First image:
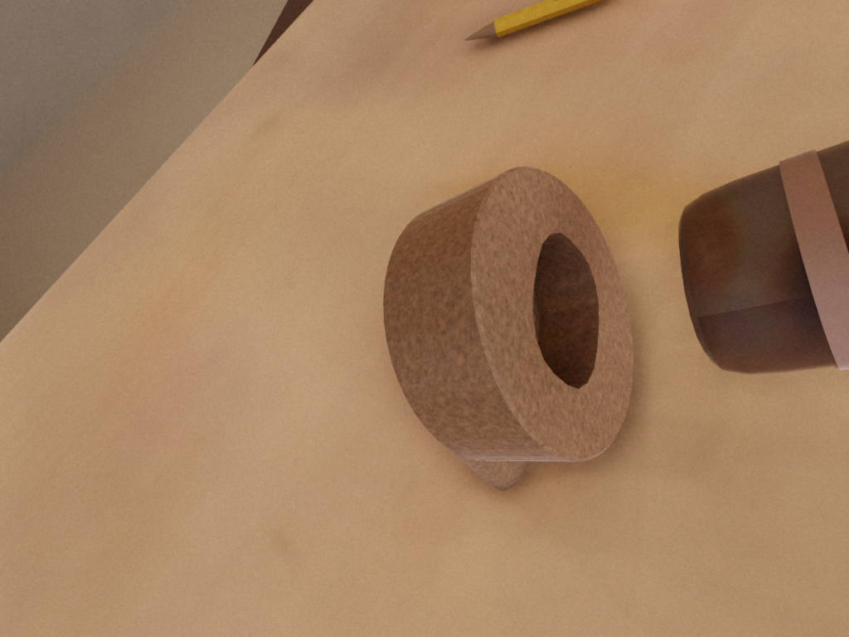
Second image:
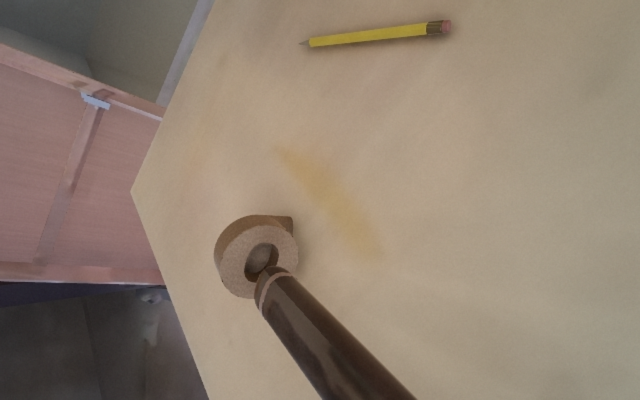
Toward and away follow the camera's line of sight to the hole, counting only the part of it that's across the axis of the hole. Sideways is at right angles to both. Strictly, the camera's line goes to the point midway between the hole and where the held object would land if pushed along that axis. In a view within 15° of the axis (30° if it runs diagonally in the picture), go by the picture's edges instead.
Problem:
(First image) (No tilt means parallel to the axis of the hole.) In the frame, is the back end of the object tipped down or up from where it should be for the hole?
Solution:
up

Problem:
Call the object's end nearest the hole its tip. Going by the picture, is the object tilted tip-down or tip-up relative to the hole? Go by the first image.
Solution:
tip-down

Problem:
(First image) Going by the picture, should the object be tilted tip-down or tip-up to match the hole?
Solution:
tip-up

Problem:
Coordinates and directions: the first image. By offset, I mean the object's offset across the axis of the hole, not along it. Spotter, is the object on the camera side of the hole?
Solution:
Yes

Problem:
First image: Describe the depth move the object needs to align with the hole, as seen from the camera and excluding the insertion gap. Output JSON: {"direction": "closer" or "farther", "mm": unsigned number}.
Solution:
{"direction": "farther", "mm": 4.2}

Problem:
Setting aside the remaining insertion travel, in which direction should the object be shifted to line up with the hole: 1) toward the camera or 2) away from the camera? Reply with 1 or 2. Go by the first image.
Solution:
2

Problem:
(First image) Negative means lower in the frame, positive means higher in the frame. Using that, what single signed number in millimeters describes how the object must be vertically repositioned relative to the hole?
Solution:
+1.5 mm

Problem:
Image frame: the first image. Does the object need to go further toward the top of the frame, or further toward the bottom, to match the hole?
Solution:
Further toward the top

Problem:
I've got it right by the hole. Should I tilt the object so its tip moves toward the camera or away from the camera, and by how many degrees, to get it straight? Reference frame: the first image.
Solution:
Tip away from the camera, 3°

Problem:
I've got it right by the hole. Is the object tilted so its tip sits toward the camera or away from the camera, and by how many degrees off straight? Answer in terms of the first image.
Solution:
Tip toward the camera, 3°

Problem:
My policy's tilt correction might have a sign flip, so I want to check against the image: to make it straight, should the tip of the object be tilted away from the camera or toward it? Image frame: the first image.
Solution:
The tip should be tilted away from the camera.
